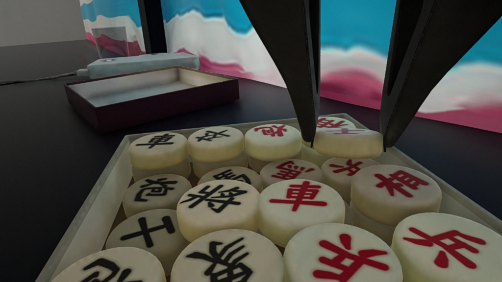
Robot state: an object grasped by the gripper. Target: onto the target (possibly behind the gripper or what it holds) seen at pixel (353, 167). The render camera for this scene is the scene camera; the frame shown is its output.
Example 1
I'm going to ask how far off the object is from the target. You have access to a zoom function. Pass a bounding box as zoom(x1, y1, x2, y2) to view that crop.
zoom(240, 70, 400, 230)
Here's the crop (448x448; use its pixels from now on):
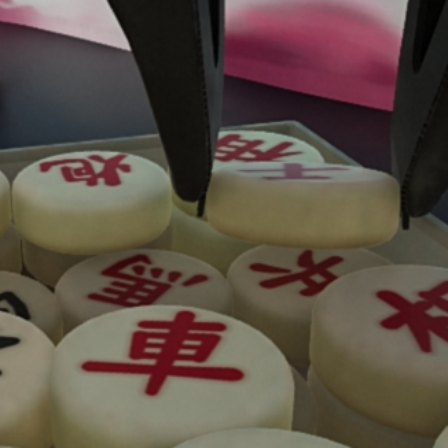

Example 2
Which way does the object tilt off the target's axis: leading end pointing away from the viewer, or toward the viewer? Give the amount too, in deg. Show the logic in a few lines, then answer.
If it were straight, the object would be seen about 65° from end-on
It's seen about 79° from end-on
Its top leans 79 - 65 = 14° away from the viewer, so its leading end points toward the viewer
Answer: 14° toward

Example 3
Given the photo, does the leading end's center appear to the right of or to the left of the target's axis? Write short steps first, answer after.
Leading end at [298, 232], target at [318, 272]
Gap along the axis ≈ 6.4 mm
Pushed straight on, it lands at [296, 271]
Its miss has a component of 22.1 px to the left
Scale that way ≈ 7.07 px/mm
Offset = 22.1 / 7.07 = 3.1 mm
Answer: Left
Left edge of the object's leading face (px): [207, 226]
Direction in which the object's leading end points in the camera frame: [-0.01, 0.99, 0.16]
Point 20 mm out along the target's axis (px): [328, 145]
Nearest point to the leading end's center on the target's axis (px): [321, 233]
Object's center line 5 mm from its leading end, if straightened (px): [300, 201]
